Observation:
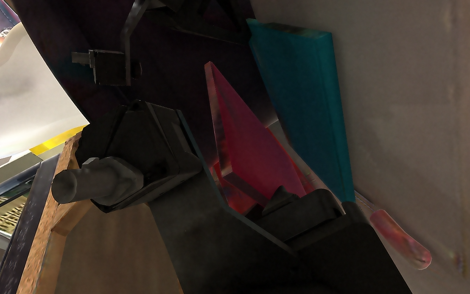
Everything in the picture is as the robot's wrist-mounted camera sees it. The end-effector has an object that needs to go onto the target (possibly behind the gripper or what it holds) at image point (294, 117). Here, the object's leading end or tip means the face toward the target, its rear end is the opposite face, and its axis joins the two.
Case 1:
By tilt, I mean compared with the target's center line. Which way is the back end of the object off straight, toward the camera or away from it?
Away from the camera, by 14°.
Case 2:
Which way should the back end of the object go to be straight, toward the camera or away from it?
Toward the camera, by 14°.
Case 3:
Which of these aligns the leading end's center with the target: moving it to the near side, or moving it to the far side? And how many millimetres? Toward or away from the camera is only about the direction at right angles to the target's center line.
Hard to tell from this view: probably between 1.0 mm to the near side and 19.0 mm to the far side. I'd look again from closer, or from another side.
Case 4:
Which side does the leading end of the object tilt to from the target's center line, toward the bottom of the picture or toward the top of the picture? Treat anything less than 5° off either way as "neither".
neither
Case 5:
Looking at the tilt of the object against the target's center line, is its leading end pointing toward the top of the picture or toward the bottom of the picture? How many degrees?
up, 1°
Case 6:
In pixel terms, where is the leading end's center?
[275, 159]
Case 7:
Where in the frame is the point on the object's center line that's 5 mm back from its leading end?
[271, 162]
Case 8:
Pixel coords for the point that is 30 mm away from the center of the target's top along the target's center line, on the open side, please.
[271, 130]
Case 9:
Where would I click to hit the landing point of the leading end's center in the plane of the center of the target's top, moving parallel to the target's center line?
[310, 139]
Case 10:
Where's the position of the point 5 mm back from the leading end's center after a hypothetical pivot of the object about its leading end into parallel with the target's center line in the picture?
[271, 162]
